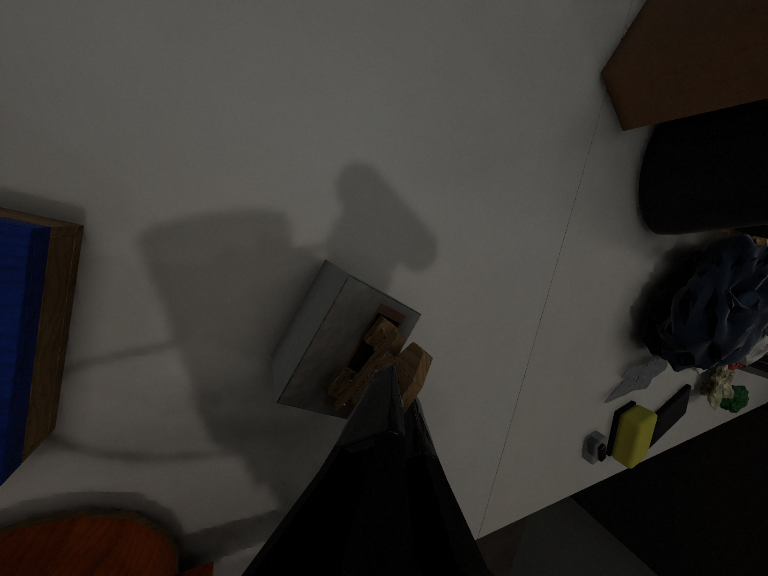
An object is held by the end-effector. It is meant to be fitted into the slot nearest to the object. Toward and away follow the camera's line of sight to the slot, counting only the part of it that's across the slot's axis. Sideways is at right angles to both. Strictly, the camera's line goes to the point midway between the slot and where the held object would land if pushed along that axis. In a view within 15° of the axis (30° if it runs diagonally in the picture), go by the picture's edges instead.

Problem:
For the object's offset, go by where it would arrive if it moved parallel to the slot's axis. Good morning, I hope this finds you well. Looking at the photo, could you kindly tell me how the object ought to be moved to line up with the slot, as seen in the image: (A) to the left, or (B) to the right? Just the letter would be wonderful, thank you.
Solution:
B

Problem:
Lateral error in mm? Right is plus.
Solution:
-1 mm

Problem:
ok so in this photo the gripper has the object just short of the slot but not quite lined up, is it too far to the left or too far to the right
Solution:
too far to the left

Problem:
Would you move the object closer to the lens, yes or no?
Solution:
No

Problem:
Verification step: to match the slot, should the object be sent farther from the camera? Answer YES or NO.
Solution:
YES

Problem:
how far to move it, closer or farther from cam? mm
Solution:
farther, 6 mm

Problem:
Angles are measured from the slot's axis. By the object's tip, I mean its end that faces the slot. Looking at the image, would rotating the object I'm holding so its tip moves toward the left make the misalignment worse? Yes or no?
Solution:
No

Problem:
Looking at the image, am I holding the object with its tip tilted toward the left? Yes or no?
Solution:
No

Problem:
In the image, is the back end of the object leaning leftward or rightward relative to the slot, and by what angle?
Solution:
Leftward, 2°

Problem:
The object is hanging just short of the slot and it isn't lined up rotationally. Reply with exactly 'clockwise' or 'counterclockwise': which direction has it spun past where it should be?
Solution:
clockwise

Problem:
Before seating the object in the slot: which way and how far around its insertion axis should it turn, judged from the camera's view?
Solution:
counterclockwise 9°
